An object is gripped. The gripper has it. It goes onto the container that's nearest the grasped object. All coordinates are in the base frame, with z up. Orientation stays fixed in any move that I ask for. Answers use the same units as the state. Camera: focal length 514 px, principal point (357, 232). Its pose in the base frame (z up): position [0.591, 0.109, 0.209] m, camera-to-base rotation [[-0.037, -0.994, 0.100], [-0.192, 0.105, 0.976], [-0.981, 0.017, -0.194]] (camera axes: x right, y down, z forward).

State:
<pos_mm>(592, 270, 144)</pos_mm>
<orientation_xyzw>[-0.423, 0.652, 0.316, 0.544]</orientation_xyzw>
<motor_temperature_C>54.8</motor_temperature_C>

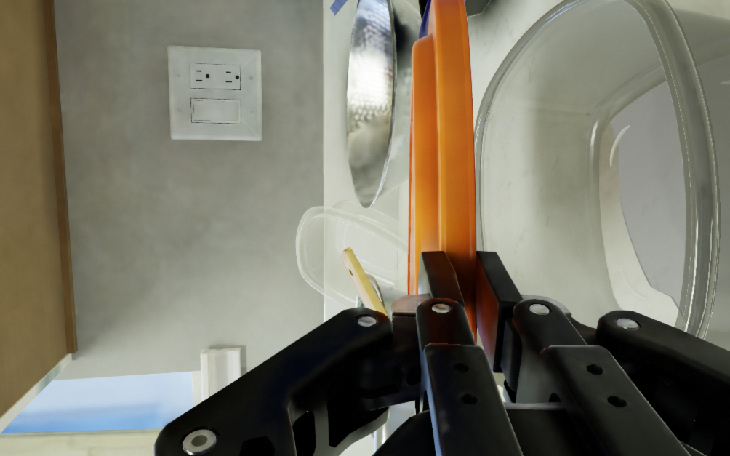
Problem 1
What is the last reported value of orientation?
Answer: [-0.423, 0.652, 0.316, 0.544]

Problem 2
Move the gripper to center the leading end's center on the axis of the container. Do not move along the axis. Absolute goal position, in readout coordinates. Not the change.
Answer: (590, 255, 144)
